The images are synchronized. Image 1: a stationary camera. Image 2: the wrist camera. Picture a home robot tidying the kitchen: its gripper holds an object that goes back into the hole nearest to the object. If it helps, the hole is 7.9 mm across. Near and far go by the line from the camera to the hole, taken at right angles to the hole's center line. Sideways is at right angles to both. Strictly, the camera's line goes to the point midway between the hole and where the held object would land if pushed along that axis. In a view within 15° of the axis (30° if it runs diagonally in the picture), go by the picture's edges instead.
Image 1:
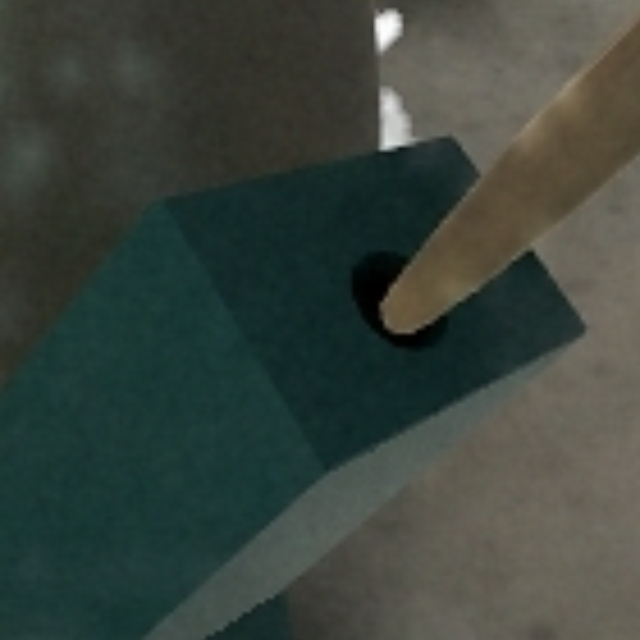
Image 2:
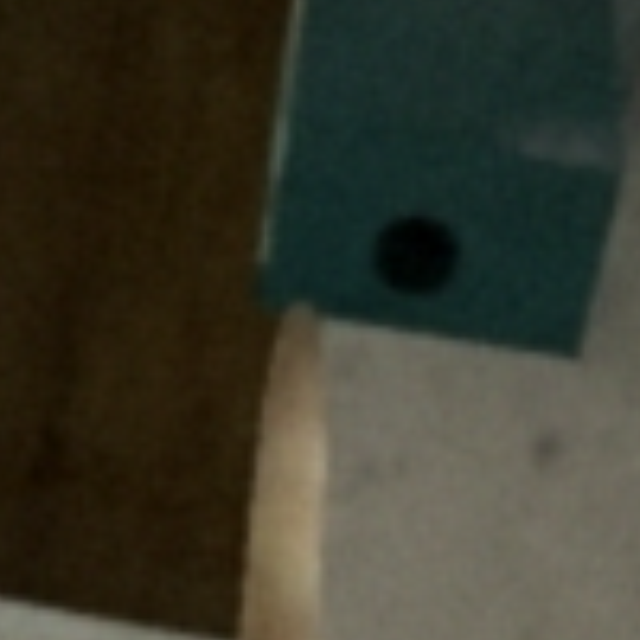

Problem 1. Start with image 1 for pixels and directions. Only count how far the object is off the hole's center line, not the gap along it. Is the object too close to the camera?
Yes.
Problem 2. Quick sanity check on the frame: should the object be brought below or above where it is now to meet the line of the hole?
Above
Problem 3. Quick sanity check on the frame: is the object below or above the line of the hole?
Below
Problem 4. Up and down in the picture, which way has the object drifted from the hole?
Down
